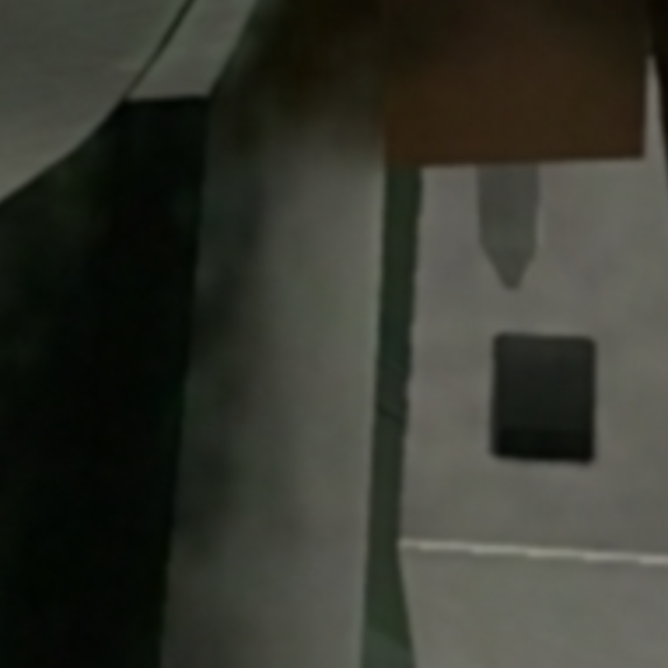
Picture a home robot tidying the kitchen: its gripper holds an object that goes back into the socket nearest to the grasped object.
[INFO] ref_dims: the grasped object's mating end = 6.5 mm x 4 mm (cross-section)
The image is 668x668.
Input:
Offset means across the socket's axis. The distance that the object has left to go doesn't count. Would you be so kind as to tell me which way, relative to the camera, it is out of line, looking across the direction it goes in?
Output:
Toward the camera

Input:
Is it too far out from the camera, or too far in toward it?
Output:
Too far in toward the camera, 5.8 mm.

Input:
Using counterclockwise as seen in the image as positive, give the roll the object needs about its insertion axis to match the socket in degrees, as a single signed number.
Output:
-5

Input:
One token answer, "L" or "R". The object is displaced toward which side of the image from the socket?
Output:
L

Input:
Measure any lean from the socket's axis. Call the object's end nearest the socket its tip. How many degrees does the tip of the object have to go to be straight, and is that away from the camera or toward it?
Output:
5°, away from the camera

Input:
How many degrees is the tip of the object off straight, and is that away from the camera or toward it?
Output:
5°, toward the camera

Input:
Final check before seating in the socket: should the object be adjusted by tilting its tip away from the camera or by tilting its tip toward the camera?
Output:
It should be adjusted by tilting its tip 5° away from the camera.
